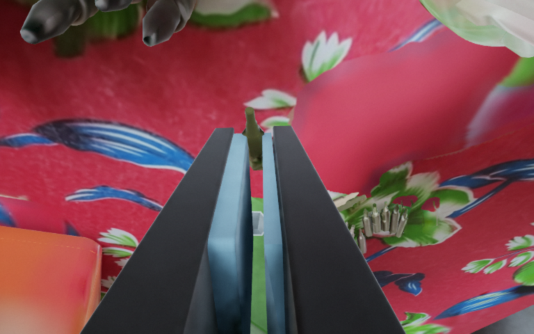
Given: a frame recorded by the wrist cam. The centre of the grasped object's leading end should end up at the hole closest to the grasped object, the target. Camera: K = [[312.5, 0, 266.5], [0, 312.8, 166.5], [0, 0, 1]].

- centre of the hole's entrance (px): (252,223)
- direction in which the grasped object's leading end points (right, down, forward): [0.04, 0.40, 0.91]
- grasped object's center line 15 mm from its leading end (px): (253,136)
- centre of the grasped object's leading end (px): (258,164)
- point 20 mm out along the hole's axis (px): (256,195)
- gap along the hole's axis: 31.7 mm
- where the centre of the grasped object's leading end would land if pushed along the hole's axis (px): (252,215)
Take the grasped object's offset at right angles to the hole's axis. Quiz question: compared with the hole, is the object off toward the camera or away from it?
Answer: Away from it
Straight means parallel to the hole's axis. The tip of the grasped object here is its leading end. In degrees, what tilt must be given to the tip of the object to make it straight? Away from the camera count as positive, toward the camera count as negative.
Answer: -10°
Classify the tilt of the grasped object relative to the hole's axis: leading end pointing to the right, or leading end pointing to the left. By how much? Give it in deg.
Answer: 6 degrees right
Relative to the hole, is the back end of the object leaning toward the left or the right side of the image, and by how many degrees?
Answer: Toward the left side, 6 degrees
